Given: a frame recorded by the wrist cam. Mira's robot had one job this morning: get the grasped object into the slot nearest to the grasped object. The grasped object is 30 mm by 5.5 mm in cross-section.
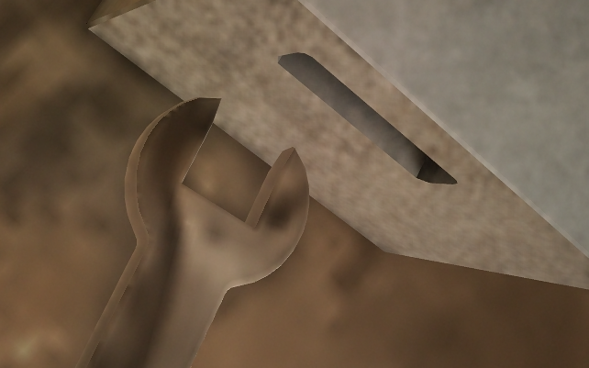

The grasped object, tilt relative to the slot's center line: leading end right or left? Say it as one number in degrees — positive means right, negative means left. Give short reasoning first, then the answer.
Leading end at (252, 125)
30 mm back along its center line: (174, 292)
If it were straight, that would be at (157, 289)
The difference has a component of 17.8 px right
At about 6.72 px/mm, that's 17.8 / 6.72 = 2.6 mm
Its rear end leans asin(2.6 / 30) = 5° that way, so its leading end points left
Answer: -5

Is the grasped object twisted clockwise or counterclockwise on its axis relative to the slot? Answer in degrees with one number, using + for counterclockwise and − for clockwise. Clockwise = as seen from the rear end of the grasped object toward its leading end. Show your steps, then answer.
Across its leading end, its midline runs from (203, 92) to (299, 157)
Matched to the slot, that would run from (207, 90) to (295, 158)
So it's rolled about 7° counterclockwise
Answer: 7

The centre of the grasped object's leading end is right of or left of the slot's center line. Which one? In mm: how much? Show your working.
Leading end at (252, 125), slot at (368, 122)
Gap along the axis ≈ 4.9 mm
Pushed straight in, it lands at (267, 100)
Its miss has a component of 99.3 px left
Scale that way ≈ 6.48 px/mm
Offset = 99.3 / 6.48 = 15.3 mm
Answer: Left, 15.3 mm

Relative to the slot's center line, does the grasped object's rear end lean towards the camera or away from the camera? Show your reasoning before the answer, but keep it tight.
If it were straight, the grasped object would be seen about 73° from end-on
It's seen about 64° from end-on
Its rear end leans 73 - 64 = 9° towards the camera, so its leading end points away from the camera
Answer: Towards

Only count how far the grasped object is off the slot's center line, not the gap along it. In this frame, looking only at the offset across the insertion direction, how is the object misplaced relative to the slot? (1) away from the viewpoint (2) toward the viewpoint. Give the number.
1

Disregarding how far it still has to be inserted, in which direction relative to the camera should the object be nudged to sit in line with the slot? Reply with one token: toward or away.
toward
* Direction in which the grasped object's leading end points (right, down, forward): [0.38, -0.82, 0.42]
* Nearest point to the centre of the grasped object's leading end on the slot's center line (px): (353, 150)
